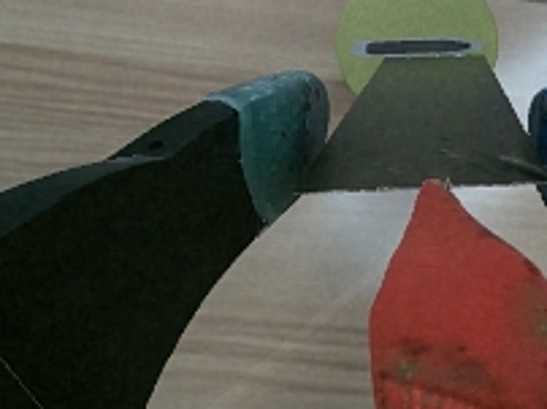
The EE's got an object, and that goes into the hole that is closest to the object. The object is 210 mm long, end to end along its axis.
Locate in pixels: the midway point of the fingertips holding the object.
[433, 82]

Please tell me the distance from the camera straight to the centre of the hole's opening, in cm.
26.0 cm

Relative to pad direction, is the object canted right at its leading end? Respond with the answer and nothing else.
no

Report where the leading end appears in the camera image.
[434, 56]

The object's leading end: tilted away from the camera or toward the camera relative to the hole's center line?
away

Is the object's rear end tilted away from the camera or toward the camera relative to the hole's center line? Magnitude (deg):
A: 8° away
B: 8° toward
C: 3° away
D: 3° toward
B

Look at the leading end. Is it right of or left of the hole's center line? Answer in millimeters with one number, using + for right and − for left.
7.6

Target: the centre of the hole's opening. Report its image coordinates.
[418, 46]

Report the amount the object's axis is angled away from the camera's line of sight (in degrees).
8

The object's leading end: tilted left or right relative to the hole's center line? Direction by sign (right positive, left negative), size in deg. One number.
0

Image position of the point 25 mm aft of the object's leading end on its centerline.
[435, 65]
